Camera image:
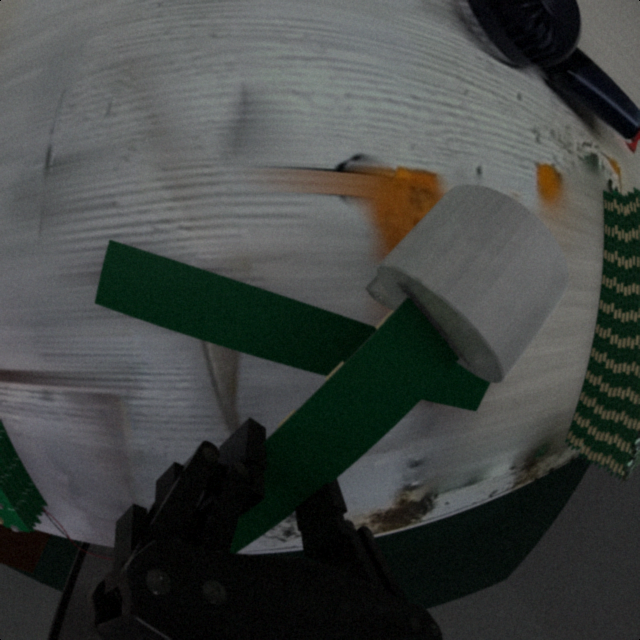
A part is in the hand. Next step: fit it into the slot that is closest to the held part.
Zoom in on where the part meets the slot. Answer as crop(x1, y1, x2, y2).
crop(220, 180, 520, 480)
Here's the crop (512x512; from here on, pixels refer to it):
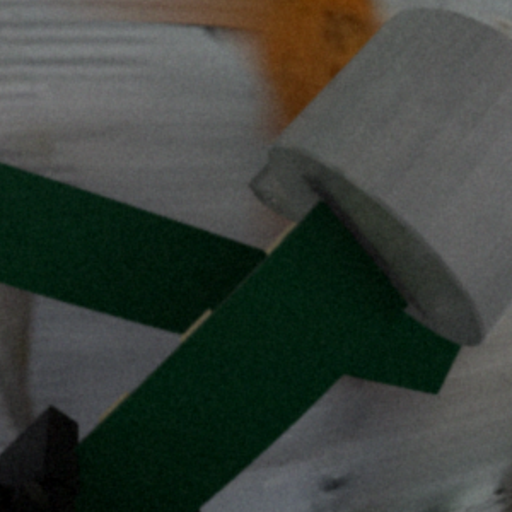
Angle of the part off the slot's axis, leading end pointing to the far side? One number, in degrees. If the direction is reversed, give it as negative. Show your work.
If it were straight, the part would be seen about 78° from end-on
It's seen about 79° from end-on
Its tail end leans 79 - 78 = 1° to the far side, so its leading end points to the near side
So: -1
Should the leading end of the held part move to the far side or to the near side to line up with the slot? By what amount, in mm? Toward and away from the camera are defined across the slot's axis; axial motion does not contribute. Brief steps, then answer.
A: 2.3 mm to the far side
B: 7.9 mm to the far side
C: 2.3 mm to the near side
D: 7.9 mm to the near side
Leading end at (366, 253), slot at (370, 250)
Gap along the axis ≈ 0.4 mm
Pushed straight in, it lands at (367, 251)
Its miss has a component of 2.6 px to the far side
Scale that way ≈ 1.12 px/mm
Offset = 2.6 / 1.12 = 2.3 mm
So: C
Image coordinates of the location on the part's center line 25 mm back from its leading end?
(275, 349)
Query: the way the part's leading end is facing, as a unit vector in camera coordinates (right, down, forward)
[0.69, -0.72, -0.04]
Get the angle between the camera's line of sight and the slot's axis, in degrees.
78°
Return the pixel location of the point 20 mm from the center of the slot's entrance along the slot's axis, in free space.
(297, 330)
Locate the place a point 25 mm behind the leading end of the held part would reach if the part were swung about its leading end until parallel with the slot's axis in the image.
(276, 350)
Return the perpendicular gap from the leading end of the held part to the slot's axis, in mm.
2.3 mm
